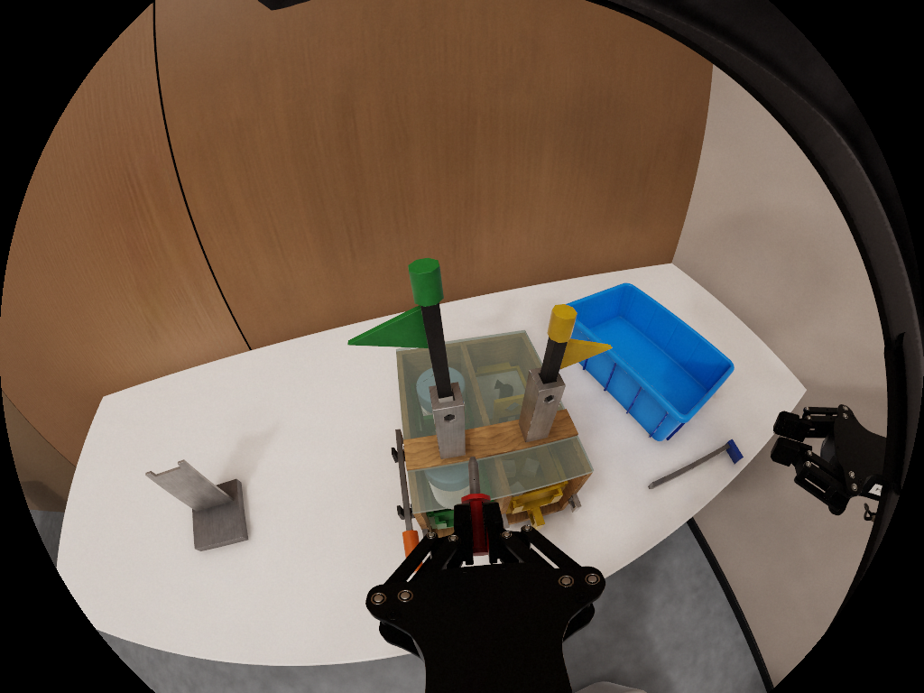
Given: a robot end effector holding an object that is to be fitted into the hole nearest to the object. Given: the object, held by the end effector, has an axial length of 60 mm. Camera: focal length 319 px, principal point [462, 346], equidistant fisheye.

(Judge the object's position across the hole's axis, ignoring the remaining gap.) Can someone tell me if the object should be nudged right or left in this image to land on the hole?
It should be nudged left.
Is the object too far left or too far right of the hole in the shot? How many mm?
Right, 8.5 mm
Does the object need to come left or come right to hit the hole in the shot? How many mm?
Left, 8.5 mm
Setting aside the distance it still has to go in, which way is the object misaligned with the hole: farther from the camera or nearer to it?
Farther
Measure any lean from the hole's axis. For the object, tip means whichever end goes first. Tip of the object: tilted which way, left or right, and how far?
8.6° to the right
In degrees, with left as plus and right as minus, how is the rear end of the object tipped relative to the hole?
+8.6°
